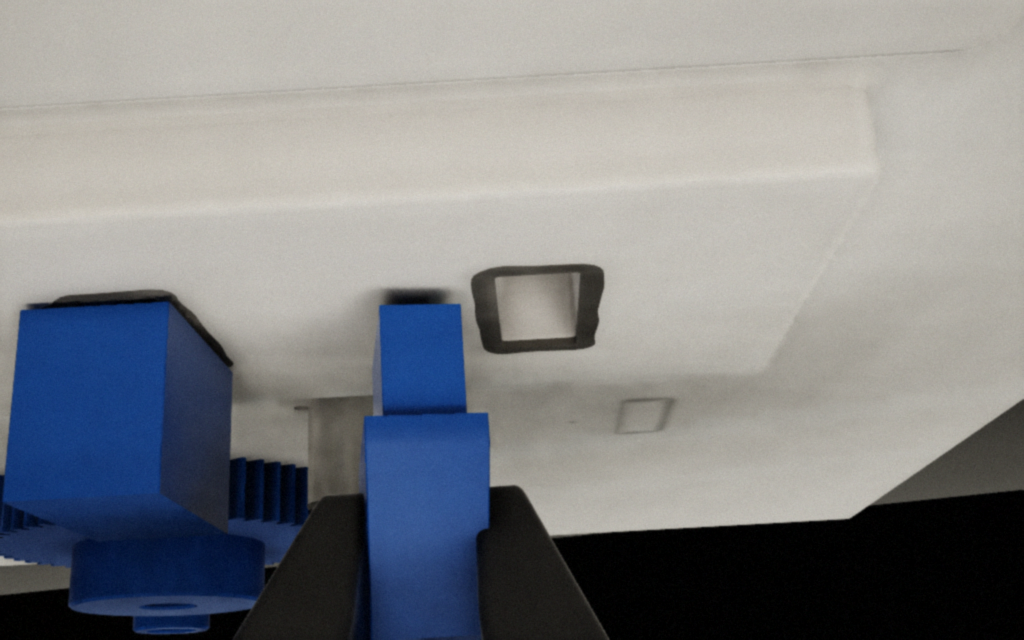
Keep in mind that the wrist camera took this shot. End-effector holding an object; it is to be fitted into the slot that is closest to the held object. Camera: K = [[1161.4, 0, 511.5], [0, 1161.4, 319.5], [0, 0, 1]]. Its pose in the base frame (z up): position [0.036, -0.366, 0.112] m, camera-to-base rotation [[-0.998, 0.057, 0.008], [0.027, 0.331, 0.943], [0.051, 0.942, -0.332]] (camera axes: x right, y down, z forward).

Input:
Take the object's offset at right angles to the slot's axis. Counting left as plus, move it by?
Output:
-11.5 mm

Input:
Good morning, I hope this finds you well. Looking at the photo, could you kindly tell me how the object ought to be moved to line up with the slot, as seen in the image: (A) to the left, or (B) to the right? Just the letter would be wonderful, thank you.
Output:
B

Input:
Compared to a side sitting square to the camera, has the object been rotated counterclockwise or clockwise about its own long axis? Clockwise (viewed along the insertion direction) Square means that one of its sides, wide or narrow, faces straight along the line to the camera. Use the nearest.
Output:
Clockwise

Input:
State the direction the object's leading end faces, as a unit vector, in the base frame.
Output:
[0.02, -0.01, -1.00]

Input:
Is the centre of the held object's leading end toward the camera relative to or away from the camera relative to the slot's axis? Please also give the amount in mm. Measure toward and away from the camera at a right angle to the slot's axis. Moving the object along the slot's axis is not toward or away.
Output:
Toward, 0.3 mm

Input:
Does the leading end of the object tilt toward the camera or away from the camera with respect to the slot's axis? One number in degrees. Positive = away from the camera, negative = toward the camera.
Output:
-0.4

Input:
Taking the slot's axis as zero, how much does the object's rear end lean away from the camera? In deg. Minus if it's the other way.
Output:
0.4

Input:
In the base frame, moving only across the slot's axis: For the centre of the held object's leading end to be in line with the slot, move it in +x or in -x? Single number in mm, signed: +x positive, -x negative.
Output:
-11.5

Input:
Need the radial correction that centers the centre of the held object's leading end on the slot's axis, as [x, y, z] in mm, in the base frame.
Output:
[-11.5, 0.8, 0.0]

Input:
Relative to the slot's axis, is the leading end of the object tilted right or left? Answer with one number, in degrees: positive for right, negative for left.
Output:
-1.0

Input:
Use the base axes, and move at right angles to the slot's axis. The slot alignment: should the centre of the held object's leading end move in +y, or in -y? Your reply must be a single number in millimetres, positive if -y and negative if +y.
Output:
-0.8

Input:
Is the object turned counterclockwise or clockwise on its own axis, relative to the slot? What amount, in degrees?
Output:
Clockwise, 9.8 deg

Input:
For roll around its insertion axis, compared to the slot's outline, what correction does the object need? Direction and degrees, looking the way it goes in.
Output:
Counterclockwise 9.8°

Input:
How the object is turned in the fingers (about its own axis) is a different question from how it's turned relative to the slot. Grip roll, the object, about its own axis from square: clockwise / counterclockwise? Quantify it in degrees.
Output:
Clockwise, 8.6 deg
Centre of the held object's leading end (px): [413, 339]
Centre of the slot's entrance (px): [538, 313]
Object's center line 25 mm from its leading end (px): [425, 624]
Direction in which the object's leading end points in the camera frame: [-0.07, -0.94, 0.32]
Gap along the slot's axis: 2.1 mm
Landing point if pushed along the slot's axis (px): [412, 317]
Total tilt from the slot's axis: 1.1 deg
